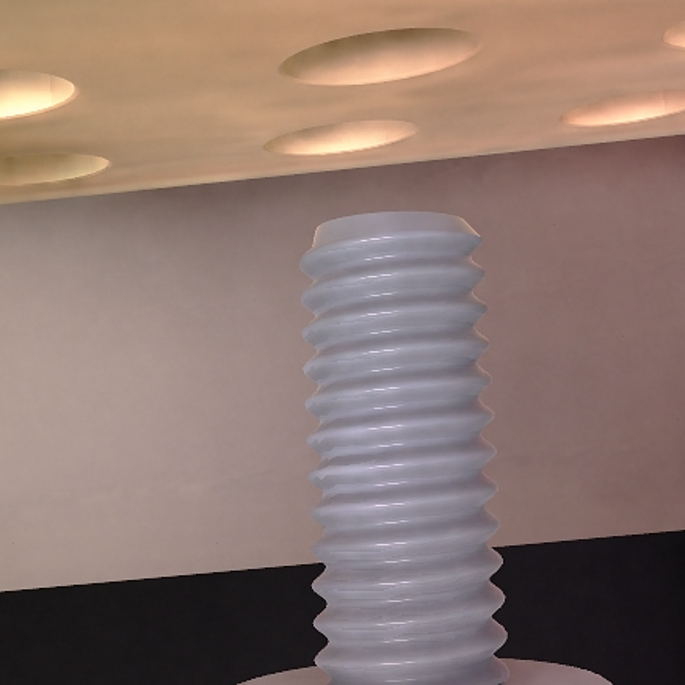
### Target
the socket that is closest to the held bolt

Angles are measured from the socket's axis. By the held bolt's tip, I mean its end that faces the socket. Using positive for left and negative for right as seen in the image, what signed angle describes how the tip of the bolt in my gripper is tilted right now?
-4.3°
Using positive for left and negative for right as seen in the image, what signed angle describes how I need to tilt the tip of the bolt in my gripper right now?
4.3°
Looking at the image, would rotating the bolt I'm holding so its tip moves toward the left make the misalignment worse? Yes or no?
No
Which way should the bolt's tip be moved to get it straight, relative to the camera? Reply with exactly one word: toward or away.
toward
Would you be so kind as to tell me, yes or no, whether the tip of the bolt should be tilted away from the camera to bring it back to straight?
No
